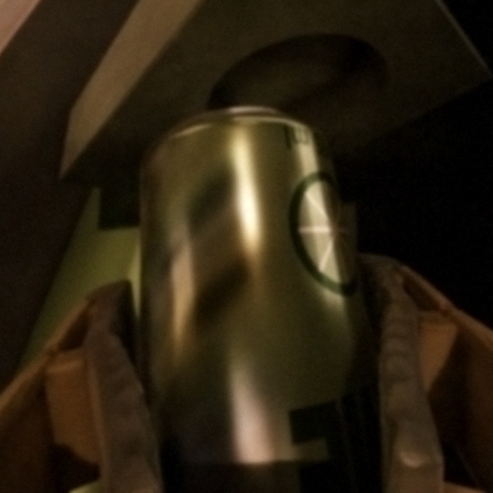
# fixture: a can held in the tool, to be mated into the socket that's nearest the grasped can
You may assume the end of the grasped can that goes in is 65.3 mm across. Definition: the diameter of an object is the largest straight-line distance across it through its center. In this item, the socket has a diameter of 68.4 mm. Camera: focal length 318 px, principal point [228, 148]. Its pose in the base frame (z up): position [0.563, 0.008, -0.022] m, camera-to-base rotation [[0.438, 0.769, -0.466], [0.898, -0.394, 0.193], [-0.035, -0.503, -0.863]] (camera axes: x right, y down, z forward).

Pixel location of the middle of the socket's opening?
[294, 106]
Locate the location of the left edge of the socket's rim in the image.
[209, 124]
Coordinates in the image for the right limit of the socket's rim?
[385, 86]
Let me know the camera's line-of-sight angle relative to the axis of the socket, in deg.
55°
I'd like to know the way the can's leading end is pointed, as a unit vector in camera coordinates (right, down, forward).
[-0.10, -0.93, 0.36]
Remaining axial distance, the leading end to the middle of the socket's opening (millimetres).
11 mm
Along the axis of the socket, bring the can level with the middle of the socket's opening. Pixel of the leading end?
[228, 113]
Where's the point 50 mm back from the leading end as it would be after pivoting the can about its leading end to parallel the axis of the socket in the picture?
[251, 283]
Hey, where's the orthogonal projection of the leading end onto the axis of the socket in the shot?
[300, 130]
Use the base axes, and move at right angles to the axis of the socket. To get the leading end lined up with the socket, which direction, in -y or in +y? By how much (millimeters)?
+y, 24 mm
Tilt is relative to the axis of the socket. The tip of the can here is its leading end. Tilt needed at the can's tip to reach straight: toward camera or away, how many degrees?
Away, 9°
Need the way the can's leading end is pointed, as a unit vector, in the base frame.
[-0.92, 0.35, 0.16]
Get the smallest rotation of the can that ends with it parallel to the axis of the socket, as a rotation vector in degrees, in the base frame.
[-3, -8, 1]
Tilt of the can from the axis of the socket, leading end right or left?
Right
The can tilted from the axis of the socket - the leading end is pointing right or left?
Right
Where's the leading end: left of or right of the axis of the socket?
Left
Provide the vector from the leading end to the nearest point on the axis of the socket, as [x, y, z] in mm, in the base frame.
[8.7, 24.2, 0.4]
